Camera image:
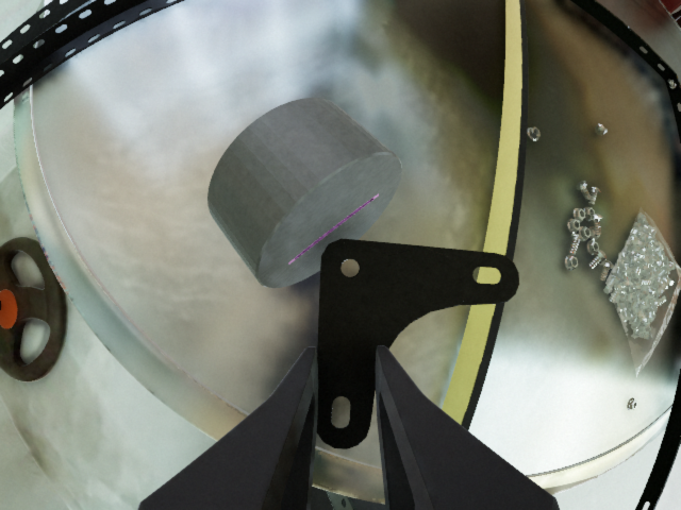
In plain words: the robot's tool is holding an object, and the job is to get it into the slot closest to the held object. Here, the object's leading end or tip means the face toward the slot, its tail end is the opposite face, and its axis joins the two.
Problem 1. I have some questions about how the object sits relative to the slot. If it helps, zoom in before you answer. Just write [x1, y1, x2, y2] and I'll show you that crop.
[240, 110, 490, 360]
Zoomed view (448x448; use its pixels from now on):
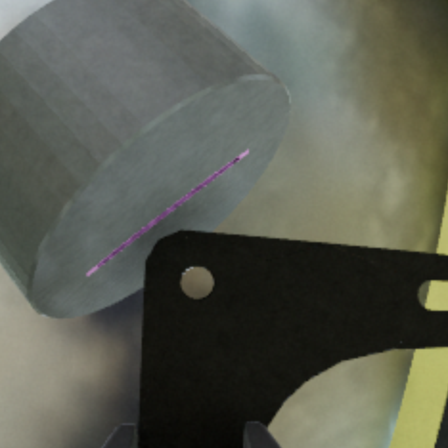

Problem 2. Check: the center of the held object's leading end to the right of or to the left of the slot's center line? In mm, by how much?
left, 5.8 mm

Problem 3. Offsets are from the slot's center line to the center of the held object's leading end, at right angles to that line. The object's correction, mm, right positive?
5.8 mm

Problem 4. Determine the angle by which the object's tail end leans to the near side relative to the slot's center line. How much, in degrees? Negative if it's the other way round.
-7

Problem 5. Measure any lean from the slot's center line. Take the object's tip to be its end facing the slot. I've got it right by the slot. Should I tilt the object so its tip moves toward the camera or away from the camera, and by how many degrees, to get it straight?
Tip away from the camera, 7°

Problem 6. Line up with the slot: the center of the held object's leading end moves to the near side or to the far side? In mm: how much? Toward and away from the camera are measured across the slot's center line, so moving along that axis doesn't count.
near side, 0.1 mm

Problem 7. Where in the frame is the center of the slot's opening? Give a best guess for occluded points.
(170, 209)

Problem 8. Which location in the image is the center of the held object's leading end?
(158, 239)

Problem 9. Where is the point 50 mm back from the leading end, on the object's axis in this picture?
(330, 429)

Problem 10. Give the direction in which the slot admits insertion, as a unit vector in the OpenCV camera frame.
[-0.64, -0.72, 0.28]

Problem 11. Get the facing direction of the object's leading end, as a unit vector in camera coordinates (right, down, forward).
[-0.66, -0.73, 0.17]

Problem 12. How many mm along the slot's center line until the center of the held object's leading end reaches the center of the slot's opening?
3.0 mm

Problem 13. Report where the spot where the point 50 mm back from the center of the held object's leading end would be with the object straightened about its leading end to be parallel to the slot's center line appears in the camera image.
(331, 435)

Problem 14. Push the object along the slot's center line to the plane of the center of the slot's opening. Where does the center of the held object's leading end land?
(148, 229)
